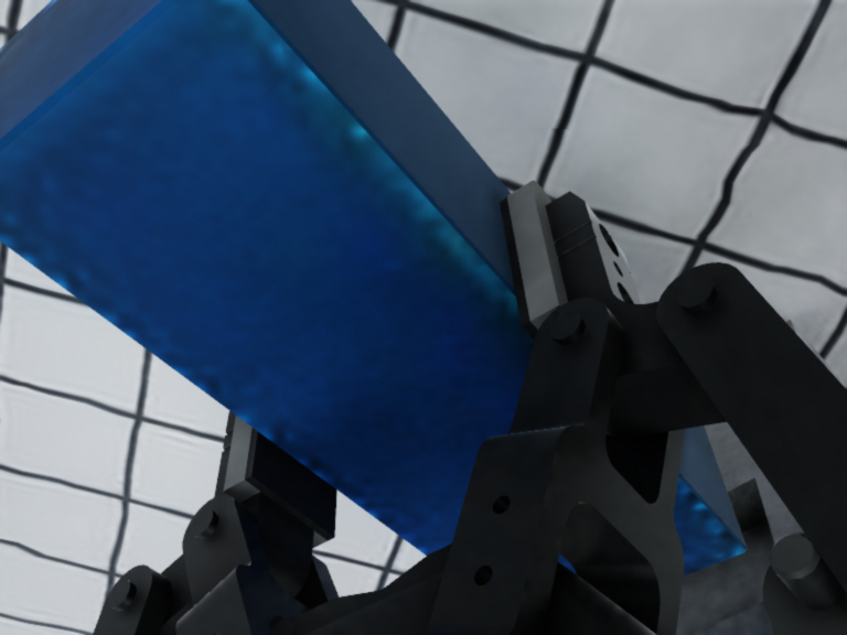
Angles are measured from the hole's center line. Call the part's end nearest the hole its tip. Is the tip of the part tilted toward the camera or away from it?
away

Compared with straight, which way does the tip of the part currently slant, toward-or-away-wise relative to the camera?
Away from the camera

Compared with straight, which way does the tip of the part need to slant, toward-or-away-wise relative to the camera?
Toward the camera
